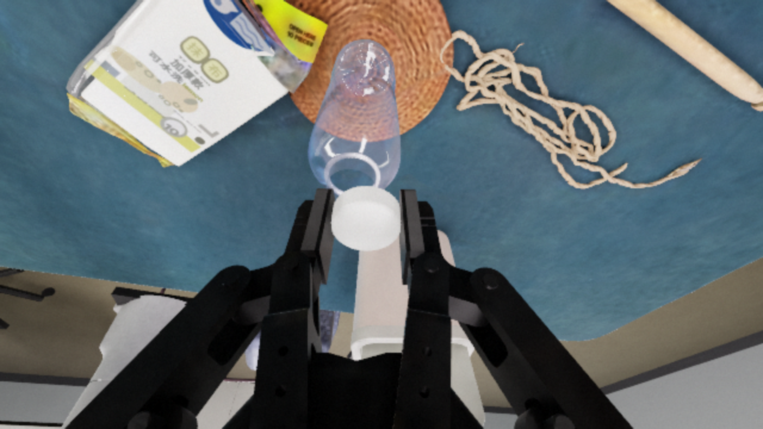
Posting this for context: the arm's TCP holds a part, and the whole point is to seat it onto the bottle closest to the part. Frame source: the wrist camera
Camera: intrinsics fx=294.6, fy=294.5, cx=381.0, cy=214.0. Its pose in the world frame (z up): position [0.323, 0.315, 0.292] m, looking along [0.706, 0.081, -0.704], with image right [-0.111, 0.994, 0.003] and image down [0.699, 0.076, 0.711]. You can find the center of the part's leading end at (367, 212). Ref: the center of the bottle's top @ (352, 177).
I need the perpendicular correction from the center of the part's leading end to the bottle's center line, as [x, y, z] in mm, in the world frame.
[2.6, -8.5, 0.0]
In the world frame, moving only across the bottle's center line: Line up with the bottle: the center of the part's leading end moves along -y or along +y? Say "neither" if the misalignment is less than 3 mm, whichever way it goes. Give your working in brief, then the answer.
Move right ≈ -8.5 mm, along [0.00, 1.00, 0.00]
Move to the far side ≈ 2.6 mm, along [1.00, 0.00, 0.00]
y: -8.5 × 1.0 + 2.6 × 0.0 = -8.5 mm
Final answer: -y
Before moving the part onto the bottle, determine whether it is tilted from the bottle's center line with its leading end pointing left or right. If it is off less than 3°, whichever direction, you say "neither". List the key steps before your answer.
Leading end at (367, 212)
10 mm back along its center line: (366, 227)
If it were straight, that would be at (366, 228)
The difference has a component of 0.2 px left
At about 2.26 px/mm, that's 0.2 / 2.26 = 0.1 mm
Its tail end leans asin(0.1 / 10) = 1° that way, so its leading end points right
Final answer: neither
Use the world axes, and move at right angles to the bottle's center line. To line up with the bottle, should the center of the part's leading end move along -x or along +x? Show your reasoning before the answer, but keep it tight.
Move right ≈ -8.5 mm, along [0.00, 1.00, 0.00]
Move to the far side ≈ 2.6 mm, along [1.00, 0.00, 0.00]
x: -8.5 × 0.0 + 2.6 × 1.0 = 2.6 mm
Final answer: +x
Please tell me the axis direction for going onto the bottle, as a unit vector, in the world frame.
[0.00, 0.00, -1.00]
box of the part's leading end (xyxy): [332, 185, 400, 235]
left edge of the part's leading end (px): (332, 209)
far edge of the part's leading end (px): (364, 235)
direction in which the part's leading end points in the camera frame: [0.00, -0.68, 0.73]
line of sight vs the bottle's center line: 38°
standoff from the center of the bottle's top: 28.4 mm
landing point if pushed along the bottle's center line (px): (368, 174)
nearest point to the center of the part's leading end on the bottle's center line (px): (348, 215)
